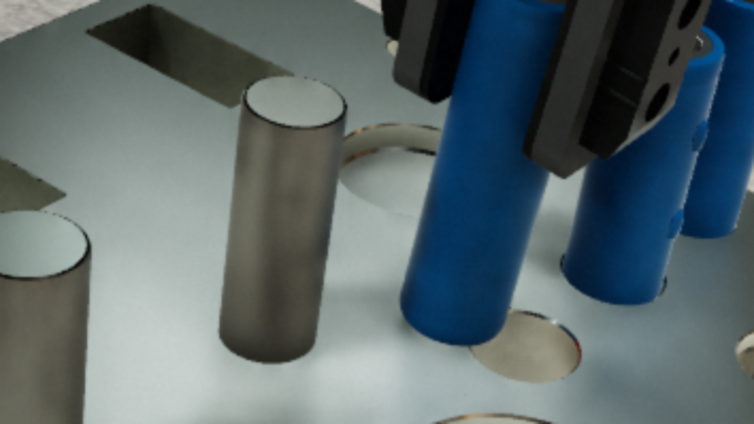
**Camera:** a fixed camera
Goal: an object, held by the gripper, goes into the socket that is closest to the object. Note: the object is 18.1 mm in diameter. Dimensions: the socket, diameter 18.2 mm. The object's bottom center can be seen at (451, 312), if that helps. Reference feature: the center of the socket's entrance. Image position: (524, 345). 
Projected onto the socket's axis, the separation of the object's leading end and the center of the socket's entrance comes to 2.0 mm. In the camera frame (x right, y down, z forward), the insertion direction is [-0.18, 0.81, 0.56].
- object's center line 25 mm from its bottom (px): (485, 192)
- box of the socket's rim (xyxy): [470, 311, 578, 381]
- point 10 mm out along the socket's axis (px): (535, 298)
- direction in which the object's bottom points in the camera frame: [-0.24, 0.79, 0.57]
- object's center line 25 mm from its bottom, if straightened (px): (476, 188)
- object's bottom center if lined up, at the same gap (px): (526, 336)

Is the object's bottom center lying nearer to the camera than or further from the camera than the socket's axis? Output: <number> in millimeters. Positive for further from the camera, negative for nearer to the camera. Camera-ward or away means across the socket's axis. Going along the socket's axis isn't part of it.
2

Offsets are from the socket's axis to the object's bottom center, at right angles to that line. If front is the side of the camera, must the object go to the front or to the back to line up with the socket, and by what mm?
To the front, 2 mm.

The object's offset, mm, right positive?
-13 mm

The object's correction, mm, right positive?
13 mm

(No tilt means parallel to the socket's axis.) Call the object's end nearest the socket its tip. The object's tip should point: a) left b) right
b

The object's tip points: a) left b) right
a

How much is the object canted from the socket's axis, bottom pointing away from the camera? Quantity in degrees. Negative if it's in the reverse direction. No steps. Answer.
1

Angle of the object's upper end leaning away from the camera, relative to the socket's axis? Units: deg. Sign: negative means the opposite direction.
-1
